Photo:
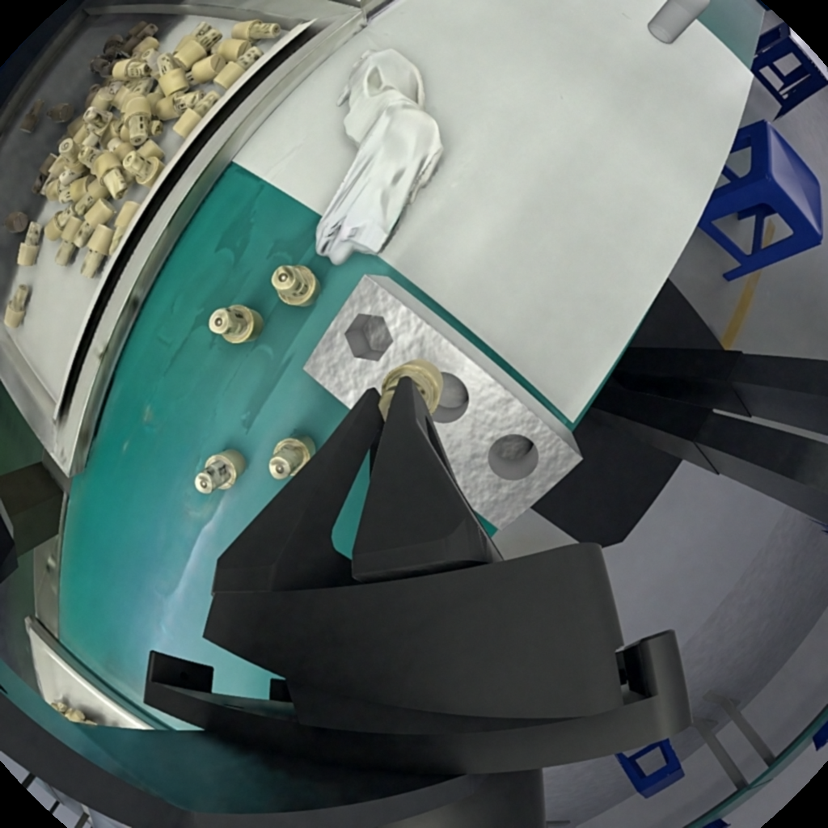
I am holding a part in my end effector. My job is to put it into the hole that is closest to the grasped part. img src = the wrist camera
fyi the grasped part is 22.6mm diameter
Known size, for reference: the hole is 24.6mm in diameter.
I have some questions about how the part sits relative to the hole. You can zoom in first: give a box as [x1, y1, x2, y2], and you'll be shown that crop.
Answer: [340, 280, 520, 460]
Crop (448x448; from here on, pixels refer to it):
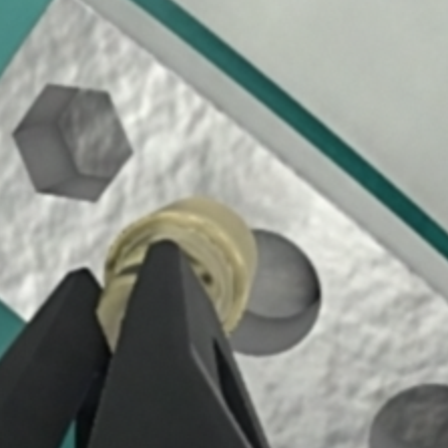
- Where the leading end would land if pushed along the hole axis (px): (211, 240)
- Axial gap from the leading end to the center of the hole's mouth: 10.0 mm
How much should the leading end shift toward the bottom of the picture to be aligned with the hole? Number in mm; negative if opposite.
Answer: +9.5
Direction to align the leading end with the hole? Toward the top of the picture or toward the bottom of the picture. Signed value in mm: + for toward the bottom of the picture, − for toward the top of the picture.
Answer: +9.5
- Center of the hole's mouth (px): (255, 293)
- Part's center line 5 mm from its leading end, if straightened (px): (193, 260)
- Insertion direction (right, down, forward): [0.23, -0.31, 0.92]
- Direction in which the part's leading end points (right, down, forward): [0.22, -0.33, 0.92]
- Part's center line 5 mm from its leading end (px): (193, 261)
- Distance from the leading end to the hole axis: 12.5 mm
